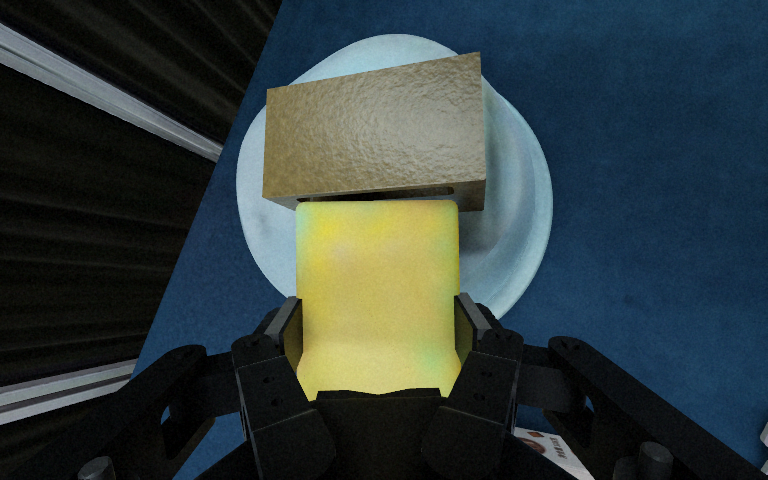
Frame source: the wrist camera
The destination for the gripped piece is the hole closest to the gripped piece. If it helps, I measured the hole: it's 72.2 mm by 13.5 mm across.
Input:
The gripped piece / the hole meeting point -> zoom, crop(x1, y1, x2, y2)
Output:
crop(120, 100, 500, 480)
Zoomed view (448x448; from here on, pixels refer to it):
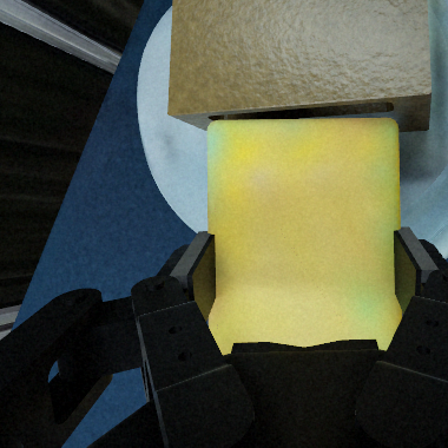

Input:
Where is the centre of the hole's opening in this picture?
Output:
[297, 113]

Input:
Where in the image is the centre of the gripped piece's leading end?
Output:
[303, 119]

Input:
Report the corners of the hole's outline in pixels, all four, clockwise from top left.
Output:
[204, 116], [392, 101], [394, 111], [220, 124]

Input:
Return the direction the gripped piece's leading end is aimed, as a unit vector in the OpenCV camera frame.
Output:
[-0.01, -1.00, 0.01]

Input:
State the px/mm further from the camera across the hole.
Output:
0.7

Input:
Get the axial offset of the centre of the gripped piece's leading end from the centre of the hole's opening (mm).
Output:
3 mm

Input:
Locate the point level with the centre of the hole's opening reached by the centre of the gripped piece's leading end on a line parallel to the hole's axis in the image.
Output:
[303, 111]

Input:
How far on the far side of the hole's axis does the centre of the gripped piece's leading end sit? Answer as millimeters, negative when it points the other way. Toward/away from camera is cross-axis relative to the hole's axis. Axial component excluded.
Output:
-3

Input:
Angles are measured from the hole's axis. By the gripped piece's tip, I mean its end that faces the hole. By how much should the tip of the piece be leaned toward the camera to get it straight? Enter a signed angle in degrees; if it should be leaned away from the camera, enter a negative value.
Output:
-8°

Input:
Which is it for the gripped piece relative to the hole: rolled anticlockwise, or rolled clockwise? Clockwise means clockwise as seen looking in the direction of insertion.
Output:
clockwise

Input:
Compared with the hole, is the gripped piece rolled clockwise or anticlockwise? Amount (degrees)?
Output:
clockwise, 16 deg
